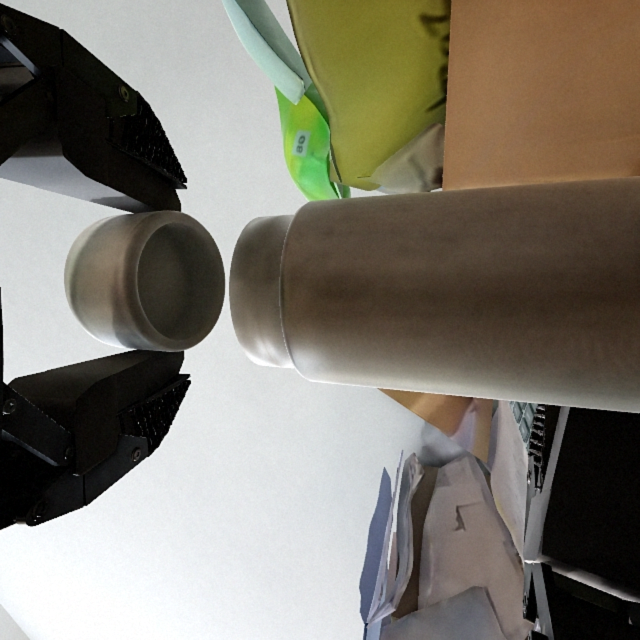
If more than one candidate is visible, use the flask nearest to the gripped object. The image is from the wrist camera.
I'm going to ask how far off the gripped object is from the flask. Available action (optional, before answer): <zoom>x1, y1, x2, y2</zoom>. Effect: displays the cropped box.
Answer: <zoom>50, 140, 360, 450</zoom>
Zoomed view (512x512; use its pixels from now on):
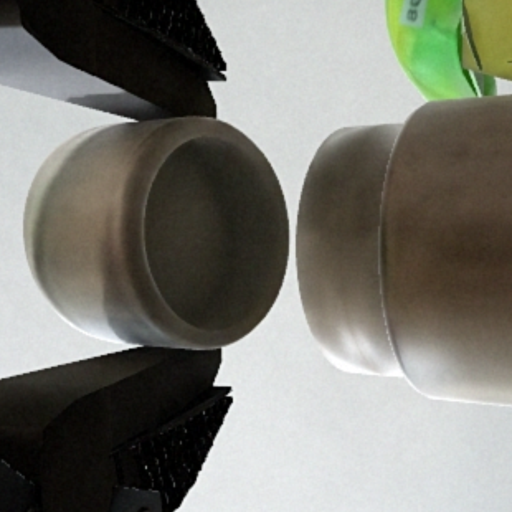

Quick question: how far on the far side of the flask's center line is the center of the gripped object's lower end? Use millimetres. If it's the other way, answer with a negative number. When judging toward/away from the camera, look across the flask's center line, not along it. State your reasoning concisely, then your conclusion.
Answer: Leading end at [224, 235], flask at [360, 251]
Gap along the axis ≈ 47.2 mm
Pushed straight on, it lands at [384, 234]
Its miss has a component of 24.2 px to the far side
Scale that way ≈ 1.88 px/mm
Offset = 24.2 / 1.88 = 12.9 mm
So: 12.9

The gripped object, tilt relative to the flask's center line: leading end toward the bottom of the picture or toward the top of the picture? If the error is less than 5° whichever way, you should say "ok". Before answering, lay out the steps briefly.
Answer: Leading end at [224, 235]
30 mm back along its center line: [140, 234]
If it were straight, that would be at [137, 235]
The difference has a component of 1.0 px toward the top of the picture
At about 3.51 px/mm, that's 1.0 / 3.51 = 0.3 mm
Its back end leans asin(0.3 / 30) = 1° that way, so its leading end points toward the bottom of the picture
So: ok

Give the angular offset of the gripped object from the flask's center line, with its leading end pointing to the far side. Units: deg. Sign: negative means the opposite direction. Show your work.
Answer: Leading end at [224, 235]
30 mm back along its center line: [140, 234]
If it were straight, that would be at [137, 235]
The difference has a component of 2.5 px to the far side
At about 2.84 px/mm, that's 2.5 / 2.84 = 0.9 mm
Its back end leans asin(0.9 / 30) = 2° that way, so its leading end points to the near side
So: -2
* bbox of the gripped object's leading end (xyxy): [127, 117, 291, 348]
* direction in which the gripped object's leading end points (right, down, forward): [0.94, 0.04, -0.35]
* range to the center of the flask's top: 13.3 cm
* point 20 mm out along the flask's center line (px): [283, 251]
